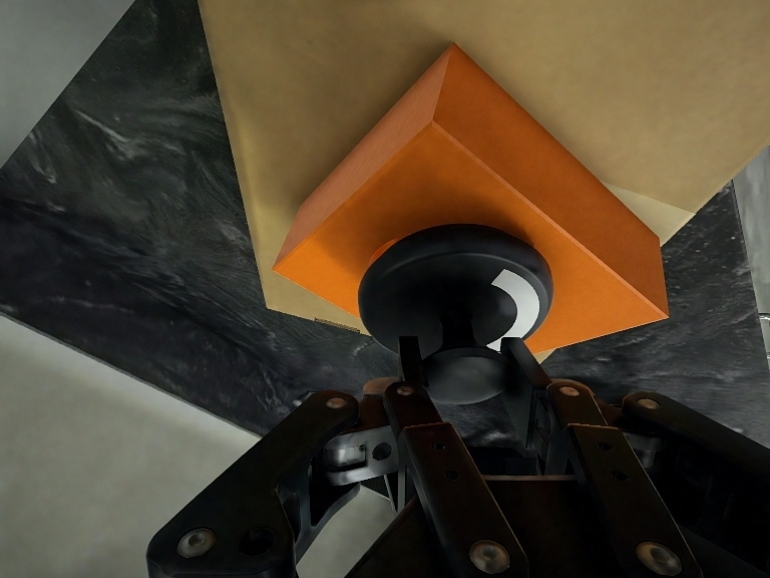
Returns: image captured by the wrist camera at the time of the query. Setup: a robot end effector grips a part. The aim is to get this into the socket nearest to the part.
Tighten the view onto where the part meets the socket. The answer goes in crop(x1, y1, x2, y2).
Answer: crop(250, 60, 680, 490)
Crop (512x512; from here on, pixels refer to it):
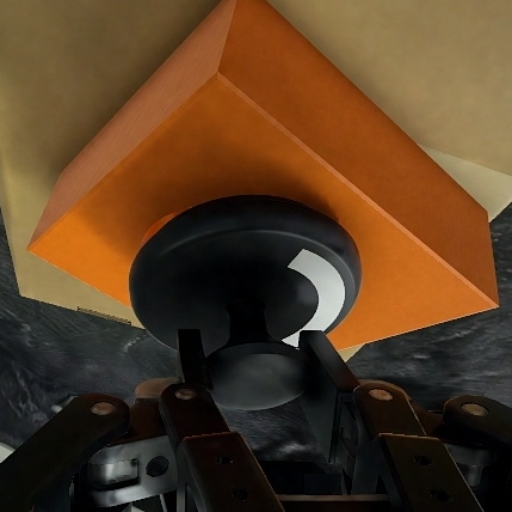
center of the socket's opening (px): (237, 272)
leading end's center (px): (240, 268)
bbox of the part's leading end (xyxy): [142, 194, 341, 325]
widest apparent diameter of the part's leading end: 200 px
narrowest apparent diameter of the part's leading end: 129 px
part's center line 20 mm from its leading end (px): (246, 316)
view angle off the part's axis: 50 deg
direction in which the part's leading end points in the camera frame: [0.00, -0.76, 0.64]
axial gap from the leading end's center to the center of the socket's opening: 1.06 cm
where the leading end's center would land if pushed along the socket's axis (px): (244, 244)
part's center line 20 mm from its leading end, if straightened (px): (231, 319)
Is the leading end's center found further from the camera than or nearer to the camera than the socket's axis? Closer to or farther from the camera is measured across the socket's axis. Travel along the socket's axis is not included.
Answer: nearer
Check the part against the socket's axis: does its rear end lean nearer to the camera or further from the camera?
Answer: nearer
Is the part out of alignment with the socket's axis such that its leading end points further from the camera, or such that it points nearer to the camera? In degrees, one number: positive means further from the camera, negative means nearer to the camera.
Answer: 7
